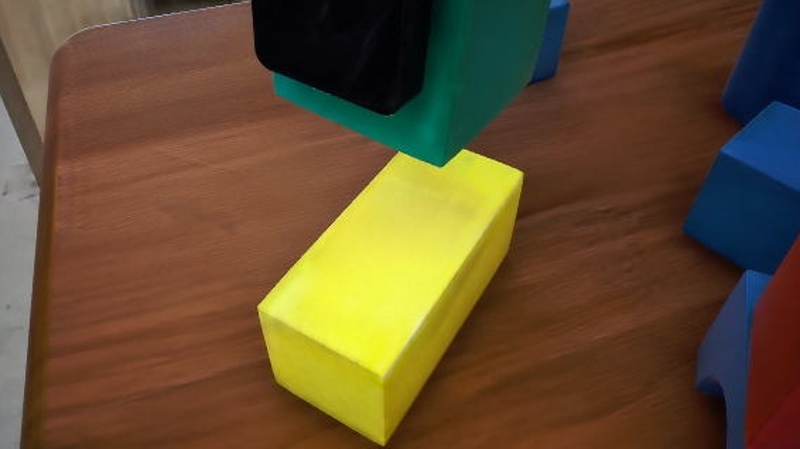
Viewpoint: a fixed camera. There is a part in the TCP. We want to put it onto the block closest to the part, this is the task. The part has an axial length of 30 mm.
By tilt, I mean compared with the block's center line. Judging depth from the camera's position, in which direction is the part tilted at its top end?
Away from the camera's position

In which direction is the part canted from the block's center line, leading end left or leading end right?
Left

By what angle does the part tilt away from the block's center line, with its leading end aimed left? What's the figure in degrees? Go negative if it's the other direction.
4.4

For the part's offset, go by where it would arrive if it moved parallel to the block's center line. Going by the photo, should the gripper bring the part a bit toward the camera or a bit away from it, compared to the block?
A bit away from the camera, 7 mm.

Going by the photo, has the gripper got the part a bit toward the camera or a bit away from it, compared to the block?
A bit toward the camera, 7 mm.

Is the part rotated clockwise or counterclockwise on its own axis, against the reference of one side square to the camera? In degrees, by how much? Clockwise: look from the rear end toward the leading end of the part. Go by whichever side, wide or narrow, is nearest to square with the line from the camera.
Clockwise, 29.2°

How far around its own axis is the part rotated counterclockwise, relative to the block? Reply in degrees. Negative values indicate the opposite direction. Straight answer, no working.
-1.8

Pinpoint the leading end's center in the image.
(408, 88)

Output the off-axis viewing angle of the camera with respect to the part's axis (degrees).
58.8°

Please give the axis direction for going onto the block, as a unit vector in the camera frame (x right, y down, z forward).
[0.01, 0.71, 0.70]

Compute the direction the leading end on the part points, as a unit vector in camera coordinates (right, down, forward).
[-0.07, 0.75, 0.65]

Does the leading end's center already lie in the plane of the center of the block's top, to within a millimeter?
No

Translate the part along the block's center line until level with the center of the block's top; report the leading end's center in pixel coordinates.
(406, 256)

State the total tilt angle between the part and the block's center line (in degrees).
5.8°
